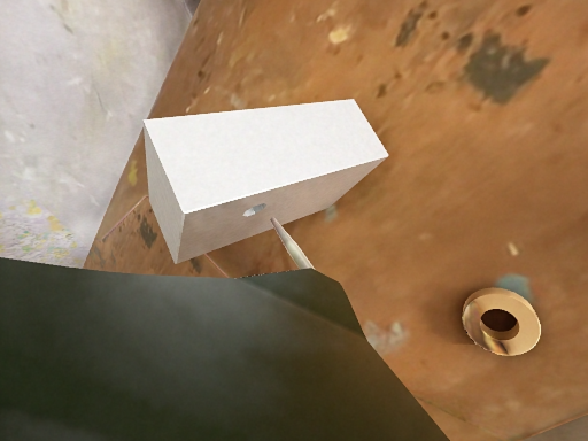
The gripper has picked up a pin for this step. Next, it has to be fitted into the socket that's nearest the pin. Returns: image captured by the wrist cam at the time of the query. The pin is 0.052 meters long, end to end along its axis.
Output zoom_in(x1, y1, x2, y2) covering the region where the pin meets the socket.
zoom_in(190, 170, 330, 310)
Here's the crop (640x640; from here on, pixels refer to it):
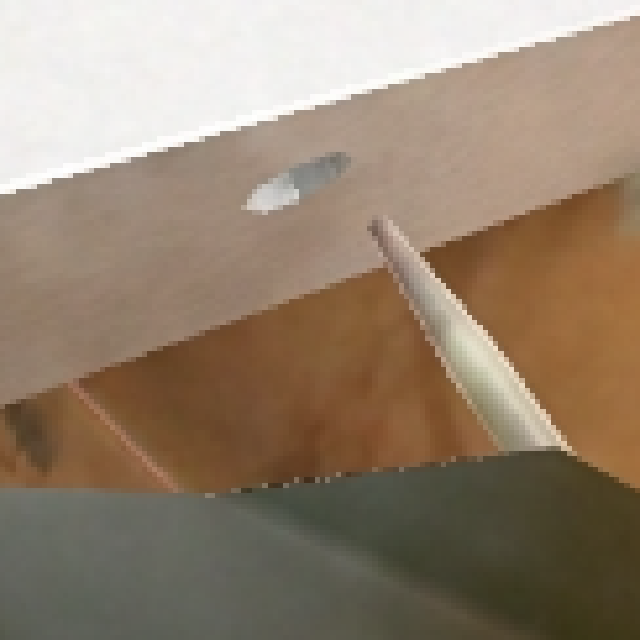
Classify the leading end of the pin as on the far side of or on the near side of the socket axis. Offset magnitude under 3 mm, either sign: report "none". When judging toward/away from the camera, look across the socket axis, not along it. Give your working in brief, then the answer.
Leading end at [373, 218], socket at [299, 183]
Gap along the axis ≈ 4.3 mm
Pushed straight in, it lands at [351, 174]
Its miss has a component of 14.9 px to the far side
Scale that way ≈ 3.38 px/mm
Offset = 14.9 / 3.38 = 4.4 mm
=> far side
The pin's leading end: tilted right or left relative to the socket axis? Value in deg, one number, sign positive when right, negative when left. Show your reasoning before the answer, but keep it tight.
Leading end at [373, 218]
20 mm back along its center line: [506, 408]
If it were straight, that would be at [479, 429]
The difference has a component of 33.3 px right
At about 12.32 px/mm, that's 33.3 / 12.32 = 2.7 mm
Its back end leans asin(2.7 / 20) = 8° that way, so its leading end points left
=> -8
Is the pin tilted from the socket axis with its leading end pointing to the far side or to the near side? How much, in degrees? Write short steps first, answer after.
If it were straight, the pin would be seen about 76° from end-on
It's seen about 69° from end-on
Its back end leans 76 - 69 = 7° to the near side, so its leading end points to the far side
=> far side, 7 degrees
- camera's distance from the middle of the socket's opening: 10.6 cm
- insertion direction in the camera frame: [-0.45, -0.87, 0.20]
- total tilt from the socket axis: 11 degrees
